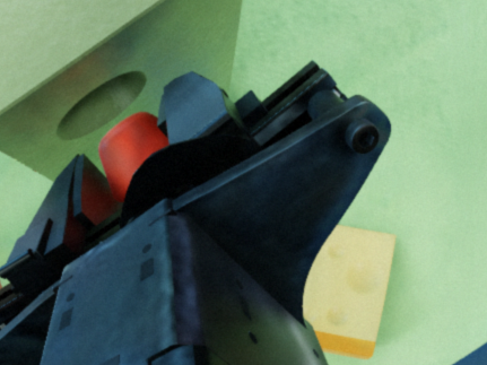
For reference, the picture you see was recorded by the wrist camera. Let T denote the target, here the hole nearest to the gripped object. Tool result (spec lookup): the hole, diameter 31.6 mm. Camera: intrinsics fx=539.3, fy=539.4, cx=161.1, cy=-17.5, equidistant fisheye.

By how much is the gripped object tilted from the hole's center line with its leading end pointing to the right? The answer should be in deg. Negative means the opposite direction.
-1
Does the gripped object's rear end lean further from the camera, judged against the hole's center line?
Yes
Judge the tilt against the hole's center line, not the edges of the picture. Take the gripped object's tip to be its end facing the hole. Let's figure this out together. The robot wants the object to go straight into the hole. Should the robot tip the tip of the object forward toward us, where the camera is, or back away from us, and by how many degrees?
Back away from us, 14 degrees.
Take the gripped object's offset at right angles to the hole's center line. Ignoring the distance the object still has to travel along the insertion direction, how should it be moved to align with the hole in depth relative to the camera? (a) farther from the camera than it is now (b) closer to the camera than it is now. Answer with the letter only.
a
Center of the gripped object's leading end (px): [117, 124]
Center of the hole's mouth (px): [102, 107]
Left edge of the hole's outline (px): [58, 138]
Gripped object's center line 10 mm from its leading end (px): [140, 153]
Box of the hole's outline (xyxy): [56, 70, 146, 140]
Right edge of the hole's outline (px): [146, 75]
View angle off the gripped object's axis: 87 degrees
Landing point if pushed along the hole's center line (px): [97, 97]
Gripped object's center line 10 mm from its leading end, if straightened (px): [139, 153]
